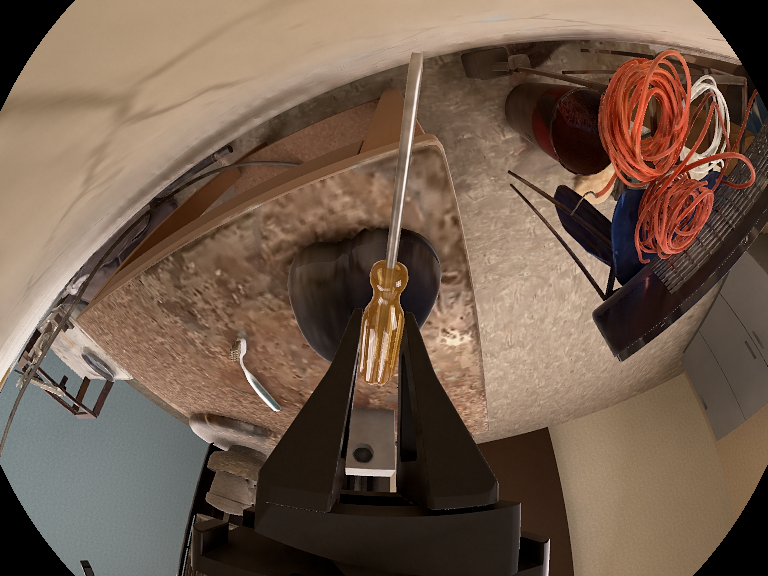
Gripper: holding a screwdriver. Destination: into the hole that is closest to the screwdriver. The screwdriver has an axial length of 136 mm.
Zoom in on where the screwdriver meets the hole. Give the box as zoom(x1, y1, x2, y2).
zoom(200, 230, 490, 520)
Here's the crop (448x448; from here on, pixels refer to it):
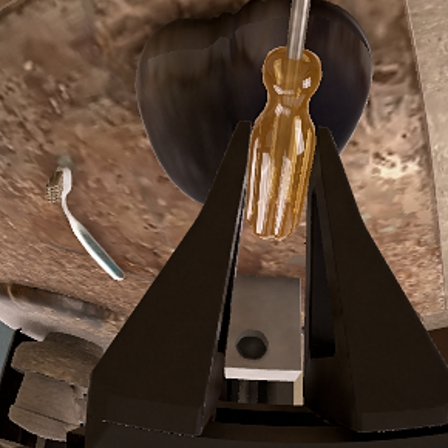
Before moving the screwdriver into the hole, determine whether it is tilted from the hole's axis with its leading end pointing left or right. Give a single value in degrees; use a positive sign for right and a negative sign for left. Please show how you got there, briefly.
Leading end at (271, 224)
50 mm back along its center line: (286, 108)
If it were straight, that would be at (289, 118)
The difference has a component of 3.8 px left
At about 4.05 px/mm, that's 3.8 / 4.05 = 0.9 mm
Its rear end leans asin(0.9 / 50) = 1° that way, so its leading end points right
Answer: 1
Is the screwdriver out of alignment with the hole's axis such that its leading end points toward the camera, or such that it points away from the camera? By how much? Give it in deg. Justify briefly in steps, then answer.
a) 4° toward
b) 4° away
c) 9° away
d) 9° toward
If it were straight, the screwdriver would be seen about 31° from end-on
It's seen about 35° from end-on
Its rear end leans 35 - 31 = 4° away from the camera, so its leading end points toward the camera
Answer: a
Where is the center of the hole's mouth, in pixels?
(252, 344)
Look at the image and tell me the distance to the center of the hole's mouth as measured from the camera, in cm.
28.0 cm
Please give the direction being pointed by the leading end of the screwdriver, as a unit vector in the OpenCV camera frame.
[-0.09, 0.79, 0.61]
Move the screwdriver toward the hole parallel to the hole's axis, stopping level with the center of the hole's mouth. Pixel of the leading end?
(252, 342)
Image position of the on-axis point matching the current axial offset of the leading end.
(271, 228)
